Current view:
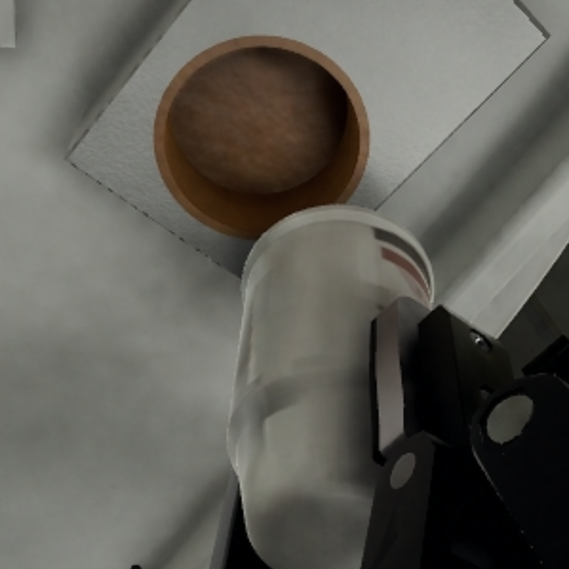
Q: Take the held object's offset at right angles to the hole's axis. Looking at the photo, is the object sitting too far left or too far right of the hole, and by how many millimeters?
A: Too far right, 11.0 mm

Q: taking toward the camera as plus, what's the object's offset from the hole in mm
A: -29.2 mm

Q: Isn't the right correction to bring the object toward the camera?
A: Yes

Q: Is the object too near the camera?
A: No

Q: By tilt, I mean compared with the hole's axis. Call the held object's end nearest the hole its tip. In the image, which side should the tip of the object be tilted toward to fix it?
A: Left
